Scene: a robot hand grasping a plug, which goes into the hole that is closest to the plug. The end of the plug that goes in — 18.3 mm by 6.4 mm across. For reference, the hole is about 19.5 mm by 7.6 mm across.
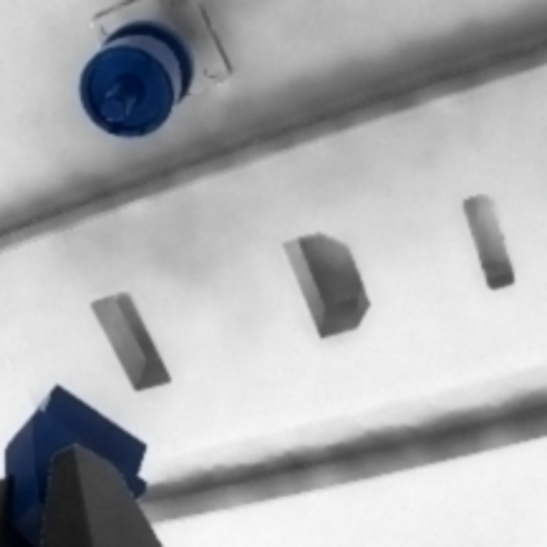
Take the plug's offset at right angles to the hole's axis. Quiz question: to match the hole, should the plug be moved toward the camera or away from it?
Toward it
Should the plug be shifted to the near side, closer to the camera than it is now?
Yes
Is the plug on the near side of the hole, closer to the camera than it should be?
No
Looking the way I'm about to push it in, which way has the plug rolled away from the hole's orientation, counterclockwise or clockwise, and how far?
Counterclockwise, 30°.
